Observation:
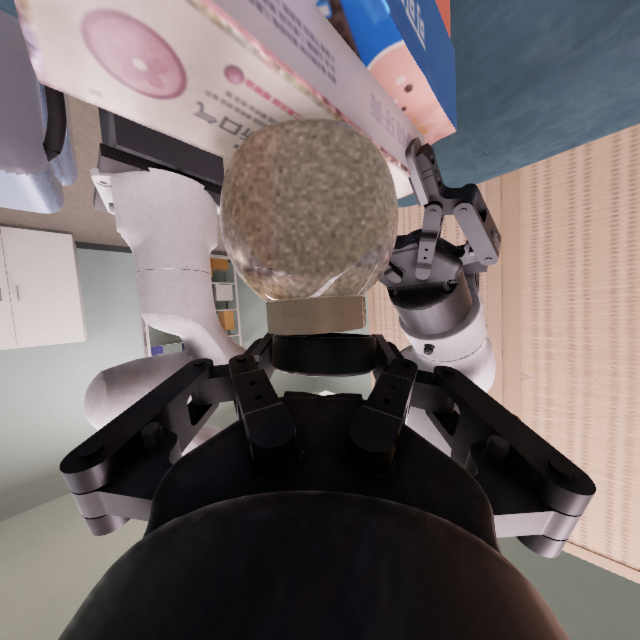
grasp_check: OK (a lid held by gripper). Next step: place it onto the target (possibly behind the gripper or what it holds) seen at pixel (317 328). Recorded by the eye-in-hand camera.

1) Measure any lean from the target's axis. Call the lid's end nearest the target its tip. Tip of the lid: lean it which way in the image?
Left
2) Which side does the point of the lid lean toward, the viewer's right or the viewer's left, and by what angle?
The viewer's right, 5°
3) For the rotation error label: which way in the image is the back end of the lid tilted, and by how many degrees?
Left, 5°
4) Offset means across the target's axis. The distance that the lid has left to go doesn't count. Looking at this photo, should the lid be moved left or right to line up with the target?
It should be moved left.
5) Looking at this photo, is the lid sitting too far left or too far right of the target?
It's sitting too far right.
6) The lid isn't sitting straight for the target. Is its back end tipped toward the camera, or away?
Toward
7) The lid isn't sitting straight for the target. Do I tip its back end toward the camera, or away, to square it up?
Away
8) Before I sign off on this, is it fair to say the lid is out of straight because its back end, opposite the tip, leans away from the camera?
No
